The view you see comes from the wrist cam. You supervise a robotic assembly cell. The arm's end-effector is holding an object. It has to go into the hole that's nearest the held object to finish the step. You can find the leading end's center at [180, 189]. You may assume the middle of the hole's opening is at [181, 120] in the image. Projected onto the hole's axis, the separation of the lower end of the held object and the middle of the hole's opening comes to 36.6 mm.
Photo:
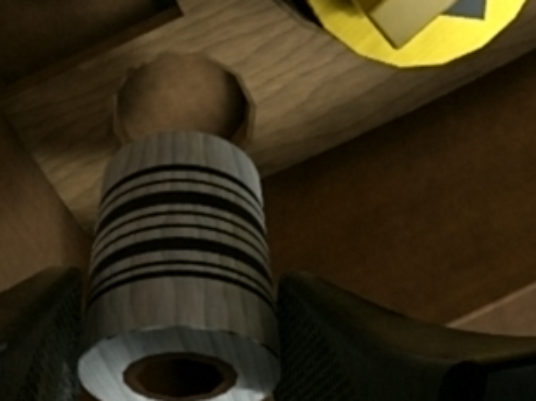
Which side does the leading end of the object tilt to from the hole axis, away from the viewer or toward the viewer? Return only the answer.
Toward
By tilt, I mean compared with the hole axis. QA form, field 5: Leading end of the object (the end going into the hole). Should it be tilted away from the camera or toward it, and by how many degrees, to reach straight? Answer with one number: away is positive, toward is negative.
11.4°
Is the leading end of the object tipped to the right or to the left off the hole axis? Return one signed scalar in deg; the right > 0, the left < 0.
-0.2
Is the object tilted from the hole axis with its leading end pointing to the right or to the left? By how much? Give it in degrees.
0.2° left
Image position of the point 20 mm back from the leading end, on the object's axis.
[180, 261]
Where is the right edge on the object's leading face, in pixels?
[259, 189]
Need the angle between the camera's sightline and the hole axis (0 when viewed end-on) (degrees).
27.6
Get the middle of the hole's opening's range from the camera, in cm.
17.2 cm
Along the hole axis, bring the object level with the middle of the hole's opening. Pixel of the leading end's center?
[181, 113]
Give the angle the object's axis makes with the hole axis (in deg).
11.4
